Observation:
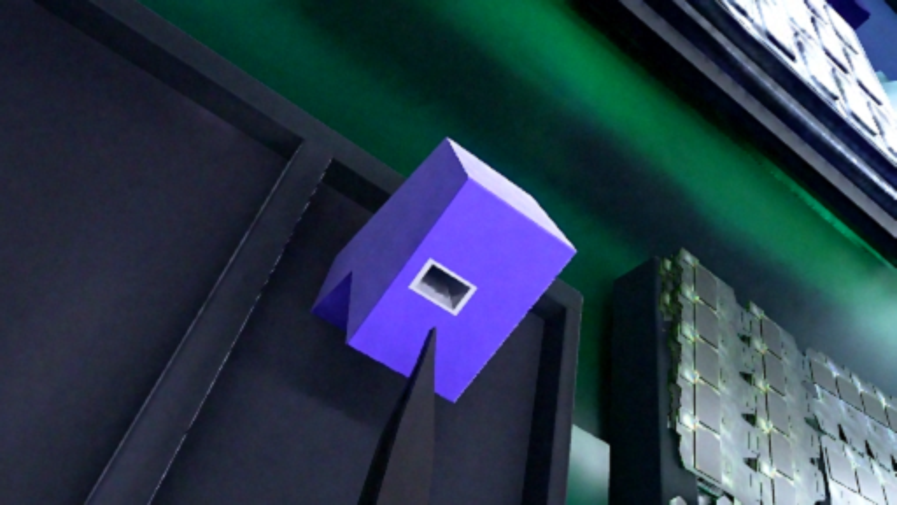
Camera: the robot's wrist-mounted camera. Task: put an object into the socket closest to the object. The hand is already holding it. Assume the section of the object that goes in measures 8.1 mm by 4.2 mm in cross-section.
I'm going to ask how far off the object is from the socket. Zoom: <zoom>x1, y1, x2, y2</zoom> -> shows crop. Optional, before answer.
<zoom>320, 200, 520, 400</zoom>
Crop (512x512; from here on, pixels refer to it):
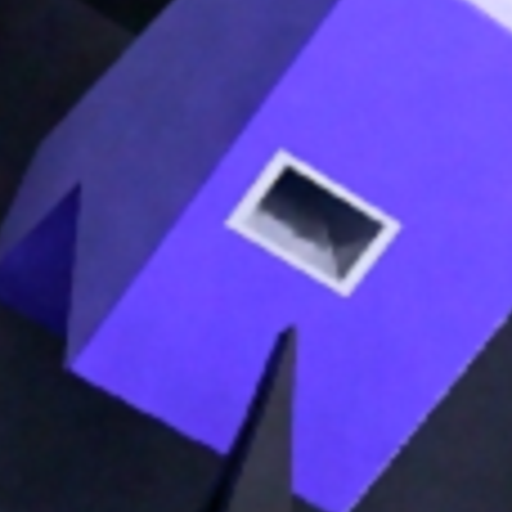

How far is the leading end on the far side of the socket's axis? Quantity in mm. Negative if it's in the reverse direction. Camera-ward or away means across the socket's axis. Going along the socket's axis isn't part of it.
2

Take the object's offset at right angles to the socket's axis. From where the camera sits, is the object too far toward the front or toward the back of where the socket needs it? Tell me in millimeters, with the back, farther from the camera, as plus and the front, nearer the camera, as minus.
+2 mm

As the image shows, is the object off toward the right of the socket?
No

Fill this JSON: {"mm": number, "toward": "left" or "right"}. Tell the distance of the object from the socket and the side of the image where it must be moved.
{"mm": 4, "toward": "right"}

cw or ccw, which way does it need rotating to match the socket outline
ccw

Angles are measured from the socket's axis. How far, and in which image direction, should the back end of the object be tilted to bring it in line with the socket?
12.7° to the right
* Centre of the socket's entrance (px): (314, 224)
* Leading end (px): (288, 331)
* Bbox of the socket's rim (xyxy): [242, 163, 385, 283]
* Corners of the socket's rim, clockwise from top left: (287, 163), (385, 225), (340, 283), (242, 224)
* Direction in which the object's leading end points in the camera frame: [0.10, -0.42, 0.90]
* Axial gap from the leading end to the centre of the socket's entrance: 15 mm
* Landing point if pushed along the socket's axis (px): (273, 251)
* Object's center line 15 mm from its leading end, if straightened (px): (306, 432)
